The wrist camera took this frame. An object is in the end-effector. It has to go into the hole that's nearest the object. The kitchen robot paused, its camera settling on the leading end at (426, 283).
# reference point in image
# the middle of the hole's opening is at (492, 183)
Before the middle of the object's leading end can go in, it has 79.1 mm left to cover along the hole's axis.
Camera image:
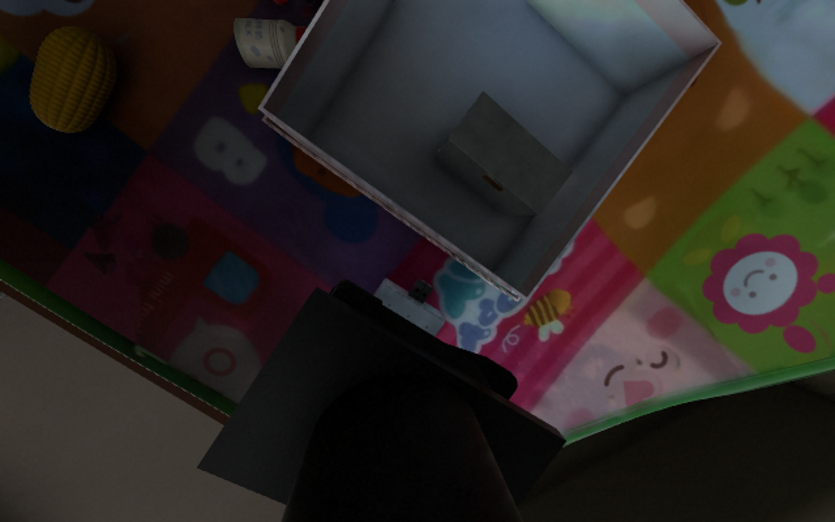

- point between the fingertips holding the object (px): (391, 329)
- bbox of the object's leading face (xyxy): [418, 277, 433, 288]
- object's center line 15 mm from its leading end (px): (413, 301)
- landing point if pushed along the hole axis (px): (497, 185)
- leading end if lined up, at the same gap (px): (422, 279)
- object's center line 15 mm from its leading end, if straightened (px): (413, 301)

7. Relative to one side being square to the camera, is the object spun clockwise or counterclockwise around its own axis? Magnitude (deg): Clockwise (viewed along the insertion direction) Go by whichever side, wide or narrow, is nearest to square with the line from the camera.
Hard to tell from this view: somewhere between 34° clockwise and 1° counterclockwise. A closer look or another angle would help.

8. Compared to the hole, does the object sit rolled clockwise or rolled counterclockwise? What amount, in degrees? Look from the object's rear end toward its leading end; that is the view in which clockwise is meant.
Hard to tell from this view: probably between 25° clockwise and 10° counterclockwise. I'd look again from closer, or from another side.

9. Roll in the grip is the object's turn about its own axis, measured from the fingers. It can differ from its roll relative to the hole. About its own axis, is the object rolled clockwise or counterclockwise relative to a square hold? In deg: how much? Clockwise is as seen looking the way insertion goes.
Unclear from this view: somewhere between 30° clockwise and 5° counterclockwise. I'd look again from closer, or from another side.

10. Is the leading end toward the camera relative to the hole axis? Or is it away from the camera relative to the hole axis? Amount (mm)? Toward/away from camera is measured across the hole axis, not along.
Hard to tell from this view: probably between 4.0 mm toward and 7.0 mm away. A closer look or another angle would help.
